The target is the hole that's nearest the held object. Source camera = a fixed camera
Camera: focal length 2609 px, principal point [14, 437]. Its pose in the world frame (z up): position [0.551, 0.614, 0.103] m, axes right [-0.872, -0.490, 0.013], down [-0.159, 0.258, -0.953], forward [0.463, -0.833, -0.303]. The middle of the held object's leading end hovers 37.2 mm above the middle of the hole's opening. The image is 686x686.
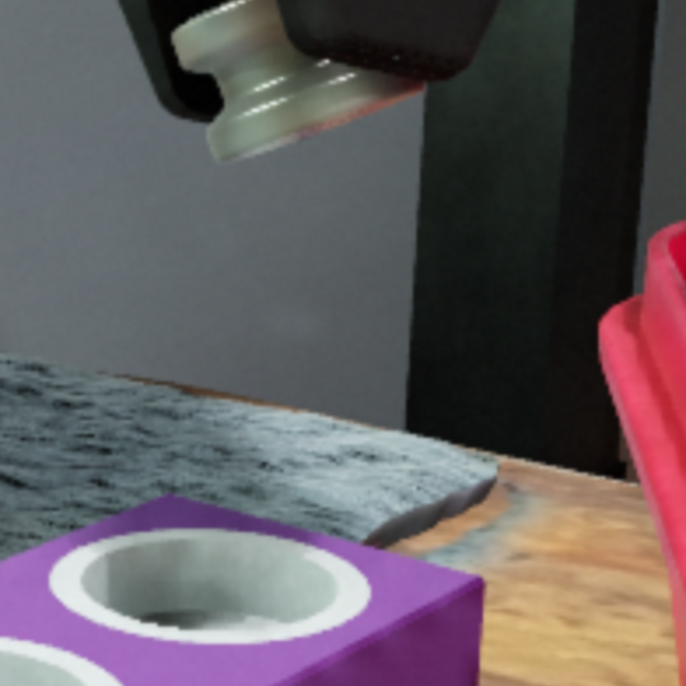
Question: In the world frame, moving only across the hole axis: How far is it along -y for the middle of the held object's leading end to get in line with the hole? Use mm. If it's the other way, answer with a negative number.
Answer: -3

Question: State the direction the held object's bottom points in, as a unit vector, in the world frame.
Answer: [-0.43, 0.05, -0.90]

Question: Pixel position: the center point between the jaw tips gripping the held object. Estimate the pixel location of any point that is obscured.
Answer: [308, 98]

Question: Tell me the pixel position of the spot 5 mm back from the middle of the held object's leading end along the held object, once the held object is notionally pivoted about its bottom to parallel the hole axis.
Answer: [324, 62]

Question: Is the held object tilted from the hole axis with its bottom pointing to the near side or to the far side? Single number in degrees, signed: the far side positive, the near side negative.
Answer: -13.3

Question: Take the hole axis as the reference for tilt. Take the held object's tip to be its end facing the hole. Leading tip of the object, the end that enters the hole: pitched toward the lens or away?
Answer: Toward the lens

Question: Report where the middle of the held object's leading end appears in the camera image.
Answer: [321, 128]

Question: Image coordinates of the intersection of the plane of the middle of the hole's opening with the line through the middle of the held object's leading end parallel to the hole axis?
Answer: [298, 584]

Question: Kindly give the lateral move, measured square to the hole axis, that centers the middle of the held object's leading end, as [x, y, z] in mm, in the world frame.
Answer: [6.3, 3.4, 0.0]

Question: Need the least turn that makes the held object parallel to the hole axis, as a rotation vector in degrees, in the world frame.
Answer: [-3, -25, 0]

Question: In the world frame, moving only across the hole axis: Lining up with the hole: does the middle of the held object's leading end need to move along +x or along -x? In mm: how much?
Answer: +x, 6 mm

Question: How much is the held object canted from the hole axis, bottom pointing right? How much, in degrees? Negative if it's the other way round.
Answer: +21.9

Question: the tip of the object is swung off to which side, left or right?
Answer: right
